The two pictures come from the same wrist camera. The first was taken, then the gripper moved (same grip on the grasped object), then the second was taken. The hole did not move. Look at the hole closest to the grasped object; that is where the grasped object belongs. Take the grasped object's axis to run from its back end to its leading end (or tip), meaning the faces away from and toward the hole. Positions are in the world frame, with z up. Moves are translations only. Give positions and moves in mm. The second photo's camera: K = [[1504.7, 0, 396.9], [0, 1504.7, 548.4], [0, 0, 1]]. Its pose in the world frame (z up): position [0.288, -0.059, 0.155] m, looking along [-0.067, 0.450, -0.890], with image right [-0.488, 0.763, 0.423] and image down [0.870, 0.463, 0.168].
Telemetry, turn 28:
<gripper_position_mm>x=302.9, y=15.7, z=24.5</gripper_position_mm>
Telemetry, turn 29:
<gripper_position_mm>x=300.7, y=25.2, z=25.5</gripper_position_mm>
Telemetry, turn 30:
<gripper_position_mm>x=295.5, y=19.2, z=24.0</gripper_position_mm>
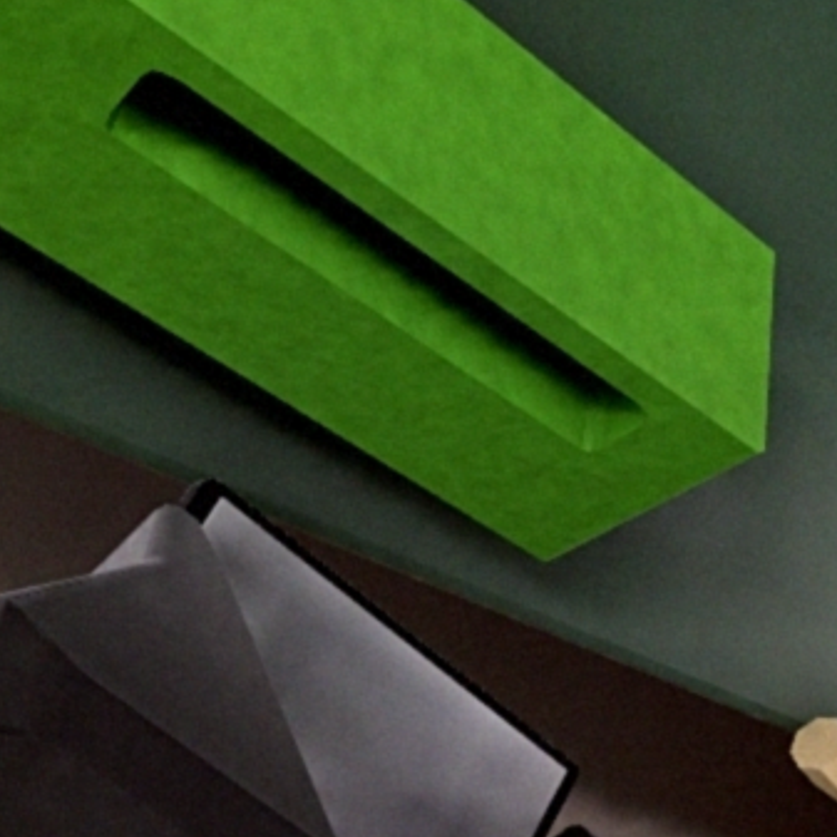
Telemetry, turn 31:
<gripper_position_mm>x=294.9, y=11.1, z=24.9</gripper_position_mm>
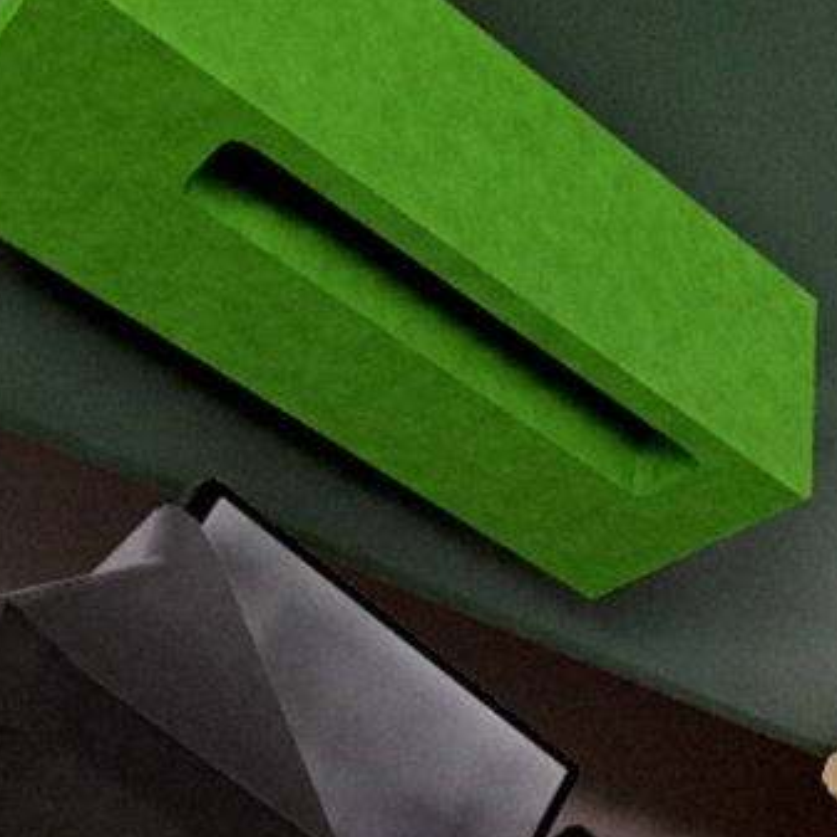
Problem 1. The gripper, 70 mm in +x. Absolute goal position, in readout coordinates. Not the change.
x=364.9, y=11.1, z=24.9

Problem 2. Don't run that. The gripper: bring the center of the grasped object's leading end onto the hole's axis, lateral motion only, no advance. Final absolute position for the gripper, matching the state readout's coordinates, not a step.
x=280.1, y=-6.2, z=47.2

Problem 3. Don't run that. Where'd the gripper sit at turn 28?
x=302.9, y=15.7, z=24.5
